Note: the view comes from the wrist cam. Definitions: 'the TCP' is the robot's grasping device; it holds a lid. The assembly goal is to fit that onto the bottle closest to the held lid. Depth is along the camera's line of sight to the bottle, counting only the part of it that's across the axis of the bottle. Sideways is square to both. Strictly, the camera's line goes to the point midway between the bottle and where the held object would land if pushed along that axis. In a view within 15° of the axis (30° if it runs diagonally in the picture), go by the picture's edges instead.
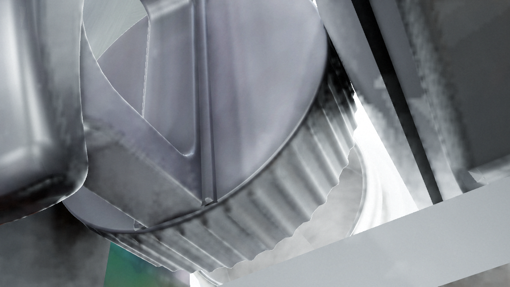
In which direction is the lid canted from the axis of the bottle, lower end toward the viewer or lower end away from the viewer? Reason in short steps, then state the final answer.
If it were straight, the lid would be seen about 48° from end-on
It's seen about 46° from end-on
Its rear end leans 48 - 46 = 2° toward the viewer, so its lower end points away from the viewer
=> Away
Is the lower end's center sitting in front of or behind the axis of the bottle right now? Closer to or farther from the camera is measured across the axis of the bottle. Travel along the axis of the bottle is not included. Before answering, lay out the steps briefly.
Lower end at (224, 141), bottle at (266, 193)
Gap along the axis ≈ 21.6 mm
Pushed straight on, it lands at (260, 185)
Its miss has a component of 10.0 px away from the viewer
Scale that way ≈ 2.74 px/mm
Offset = 10.0 / 2.74 = 3.6 mm
=> Behind
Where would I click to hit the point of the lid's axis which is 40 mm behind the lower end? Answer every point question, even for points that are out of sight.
(125, 27)
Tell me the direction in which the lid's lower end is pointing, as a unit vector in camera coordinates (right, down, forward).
[0.43, 0.54, 0.72]
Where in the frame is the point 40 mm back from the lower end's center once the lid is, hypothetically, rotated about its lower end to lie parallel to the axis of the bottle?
(126, 23)
